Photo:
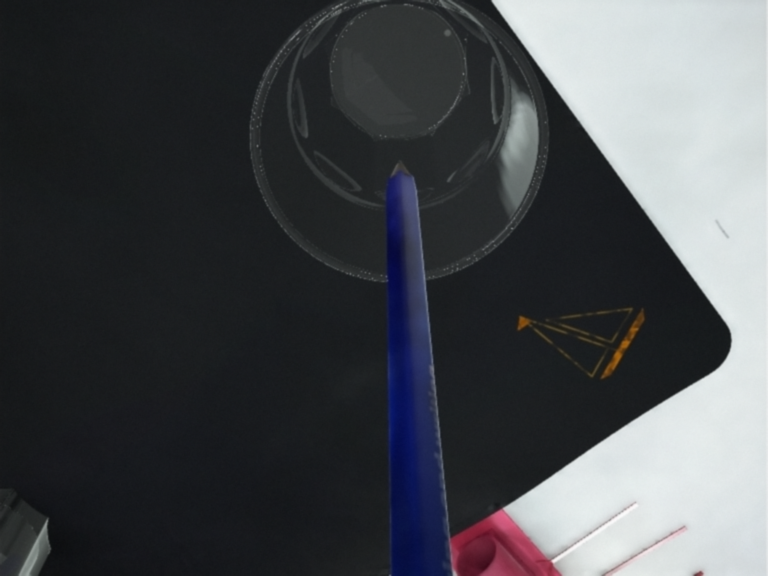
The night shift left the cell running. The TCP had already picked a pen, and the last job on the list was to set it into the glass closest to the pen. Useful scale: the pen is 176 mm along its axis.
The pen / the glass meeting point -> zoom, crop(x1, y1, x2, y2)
crop(160, 0, 610, 450)
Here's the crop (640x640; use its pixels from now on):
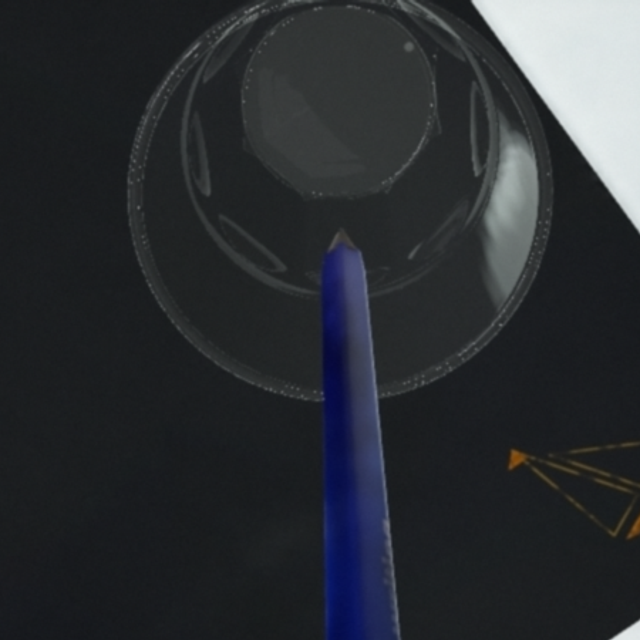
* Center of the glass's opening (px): (339, 210)
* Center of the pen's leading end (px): (341, 228)
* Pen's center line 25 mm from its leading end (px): (344, 285)
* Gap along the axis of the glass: 1.8 mm
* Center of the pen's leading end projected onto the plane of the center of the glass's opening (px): (341, 226)
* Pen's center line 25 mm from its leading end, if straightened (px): (341, 271)
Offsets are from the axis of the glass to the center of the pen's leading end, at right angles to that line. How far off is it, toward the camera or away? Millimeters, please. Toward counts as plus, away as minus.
-2.9 mm
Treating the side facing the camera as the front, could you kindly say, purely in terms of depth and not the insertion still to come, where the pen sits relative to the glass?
Behind it
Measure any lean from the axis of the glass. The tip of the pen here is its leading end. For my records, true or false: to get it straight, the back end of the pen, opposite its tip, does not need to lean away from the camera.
True
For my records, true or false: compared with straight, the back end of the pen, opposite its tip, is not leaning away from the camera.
False
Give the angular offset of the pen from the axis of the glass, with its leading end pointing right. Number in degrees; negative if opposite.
-0.8
